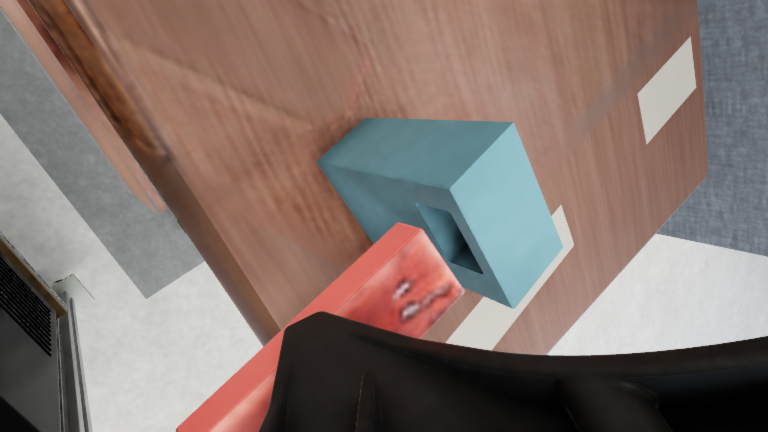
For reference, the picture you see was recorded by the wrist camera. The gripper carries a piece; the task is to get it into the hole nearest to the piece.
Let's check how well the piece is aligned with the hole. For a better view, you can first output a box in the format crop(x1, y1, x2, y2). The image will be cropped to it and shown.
crop(320, 140, 510, 330)
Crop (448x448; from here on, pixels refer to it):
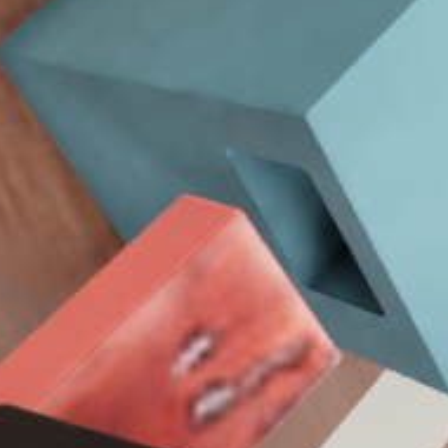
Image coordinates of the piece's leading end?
(265, 272)
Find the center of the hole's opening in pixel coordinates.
(305, 233)
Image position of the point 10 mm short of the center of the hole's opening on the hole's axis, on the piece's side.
(259, 284)
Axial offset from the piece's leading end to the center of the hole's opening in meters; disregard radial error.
0.0089 m
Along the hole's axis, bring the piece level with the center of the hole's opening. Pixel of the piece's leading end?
(307, 227)
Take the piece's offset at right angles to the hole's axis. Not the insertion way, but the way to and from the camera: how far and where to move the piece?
2.0 mm farther from the camera
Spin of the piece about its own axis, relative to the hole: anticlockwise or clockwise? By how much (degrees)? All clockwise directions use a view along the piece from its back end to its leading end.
anticlockwise, 8 degrees
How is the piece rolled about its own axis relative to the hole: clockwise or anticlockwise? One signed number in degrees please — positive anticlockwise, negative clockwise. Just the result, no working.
+8
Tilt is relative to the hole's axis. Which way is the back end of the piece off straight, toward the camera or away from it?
Away from the camera, by 3°.
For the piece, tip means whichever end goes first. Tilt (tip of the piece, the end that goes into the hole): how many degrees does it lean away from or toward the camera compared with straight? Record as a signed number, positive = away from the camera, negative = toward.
-3°
